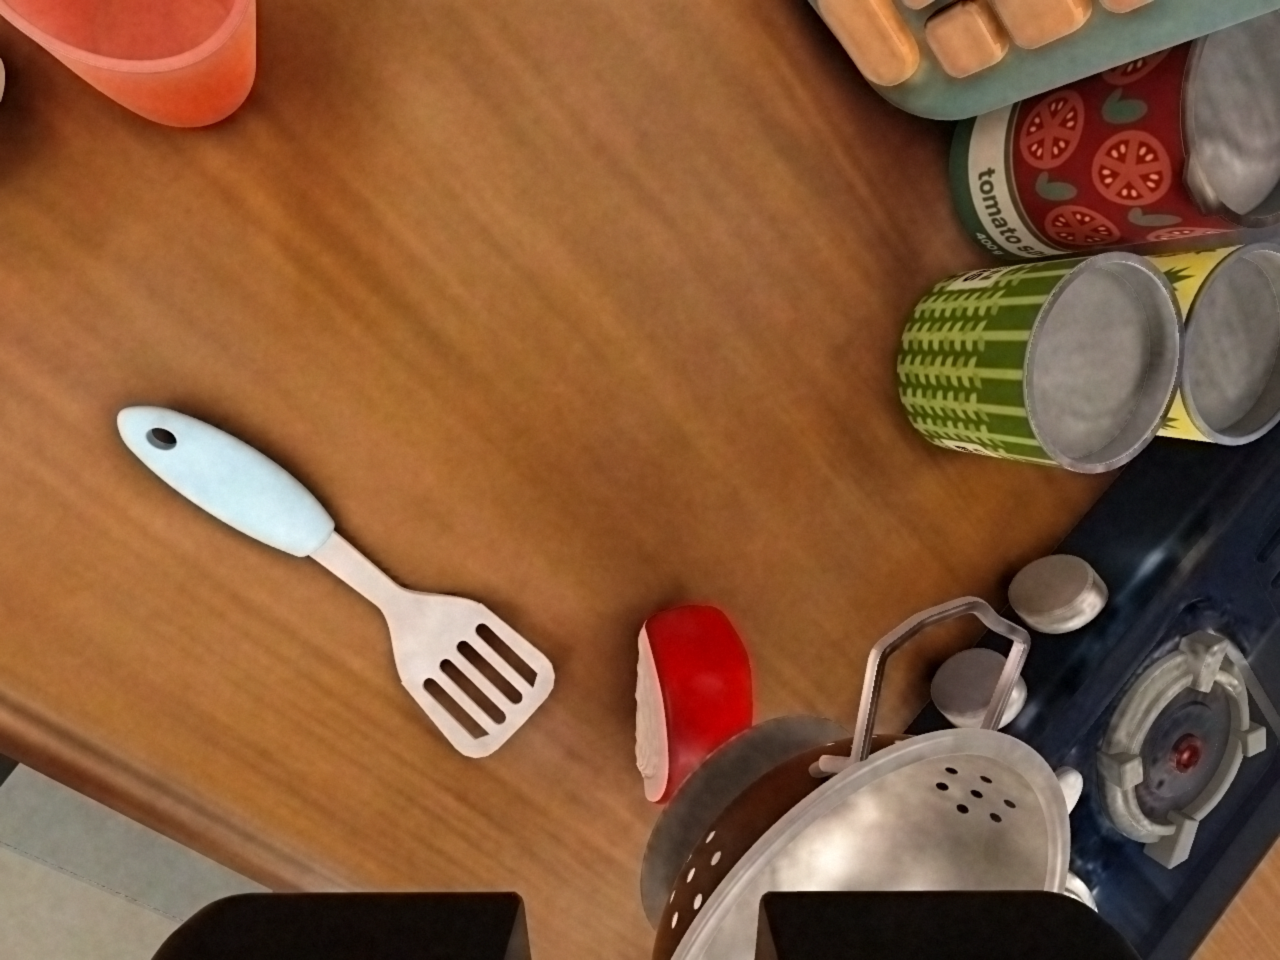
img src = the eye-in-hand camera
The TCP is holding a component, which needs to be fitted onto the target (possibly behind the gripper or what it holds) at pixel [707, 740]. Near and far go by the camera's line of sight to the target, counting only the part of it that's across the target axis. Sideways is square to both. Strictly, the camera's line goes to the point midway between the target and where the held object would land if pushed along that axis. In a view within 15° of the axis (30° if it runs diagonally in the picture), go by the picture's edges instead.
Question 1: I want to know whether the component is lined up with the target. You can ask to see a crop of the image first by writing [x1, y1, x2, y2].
[460, 480, 920, 940]
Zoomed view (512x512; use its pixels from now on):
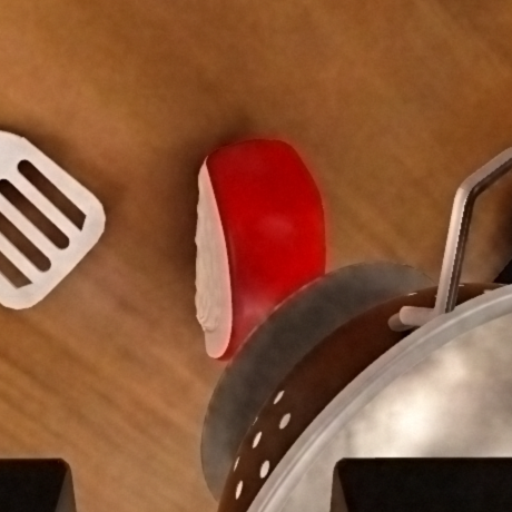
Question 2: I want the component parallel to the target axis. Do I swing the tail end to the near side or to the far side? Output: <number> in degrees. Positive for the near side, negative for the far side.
7
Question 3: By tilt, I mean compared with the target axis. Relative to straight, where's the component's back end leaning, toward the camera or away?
It's leaning away from the camera.
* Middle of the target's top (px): (275, 290)
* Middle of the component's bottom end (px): (334, 394)
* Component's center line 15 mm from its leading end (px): (380, 449)
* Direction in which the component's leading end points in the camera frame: [-0.43, -0.26, 0.86]
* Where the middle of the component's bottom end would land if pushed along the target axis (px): (254, 296)
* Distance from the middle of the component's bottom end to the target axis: 5.8 mm
